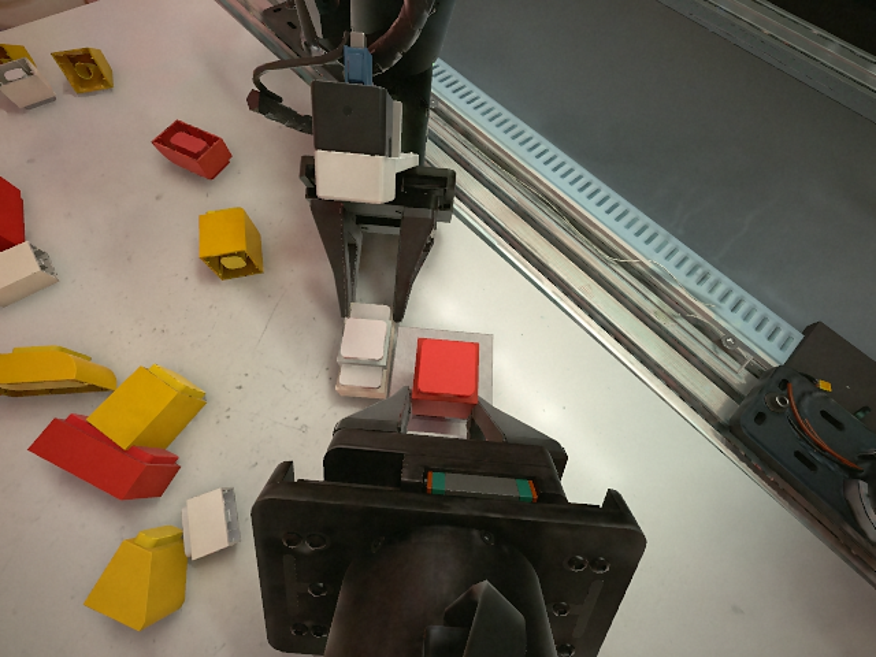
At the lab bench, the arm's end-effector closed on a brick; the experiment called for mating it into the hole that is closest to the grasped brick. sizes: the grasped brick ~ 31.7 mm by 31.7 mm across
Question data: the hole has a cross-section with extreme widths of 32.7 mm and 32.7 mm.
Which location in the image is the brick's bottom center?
[441, 389]
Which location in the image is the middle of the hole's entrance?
[444, 391]
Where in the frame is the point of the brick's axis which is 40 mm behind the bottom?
[447, 368]
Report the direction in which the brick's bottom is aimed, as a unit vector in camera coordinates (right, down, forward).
[-0.06, 0.42, 0.91]
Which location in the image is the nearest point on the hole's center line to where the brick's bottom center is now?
[446, 386]
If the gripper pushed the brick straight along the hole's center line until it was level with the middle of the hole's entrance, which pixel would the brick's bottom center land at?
[440, 394]
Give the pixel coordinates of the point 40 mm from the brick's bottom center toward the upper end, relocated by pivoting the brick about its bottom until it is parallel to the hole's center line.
[446, 371]
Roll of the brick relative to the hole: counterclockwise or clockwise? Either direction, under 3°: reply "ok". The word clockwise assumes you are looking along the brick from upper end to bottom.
ok
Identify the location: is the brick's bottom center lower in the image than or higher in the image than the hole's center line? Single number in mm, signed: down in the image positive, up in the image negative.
+1.9
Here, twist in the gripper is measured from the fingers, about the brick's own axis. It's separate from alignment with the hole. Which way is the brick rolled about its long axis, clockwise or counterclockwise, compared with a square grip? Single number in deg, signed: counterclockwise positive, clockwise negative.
0
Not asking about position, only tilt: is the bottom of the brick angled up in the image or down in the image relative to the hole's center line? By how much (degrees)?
Down, 2°
